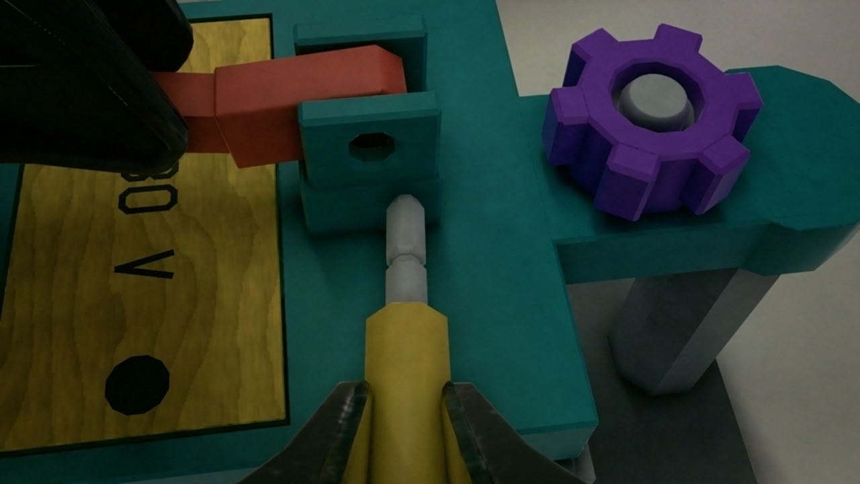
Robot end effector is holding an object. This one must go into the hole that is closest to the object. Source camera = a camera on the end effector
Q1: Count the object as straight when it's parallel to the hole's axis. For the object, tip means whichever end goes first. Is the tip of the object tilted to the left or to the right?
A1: The tip is tilted to the right.
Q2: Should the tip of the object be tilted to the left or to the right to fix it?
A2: The tip should be tilted to the left.
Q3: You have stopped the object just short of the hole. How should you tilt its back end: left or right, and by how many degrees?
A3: Right, 4°
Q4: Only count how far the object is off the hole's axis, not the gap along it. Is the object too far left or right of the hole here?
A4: right
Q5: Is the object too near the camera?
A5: No
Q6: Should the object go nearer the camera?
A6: Yes
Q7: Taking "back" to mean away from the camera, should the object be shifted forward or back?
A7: forward
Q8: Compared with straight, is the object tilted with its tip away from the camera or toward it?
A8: It's tilted with its tip away from the camera.
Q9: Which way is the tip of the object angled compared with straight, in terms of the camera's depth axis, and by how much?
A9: Away from the camera, 13°
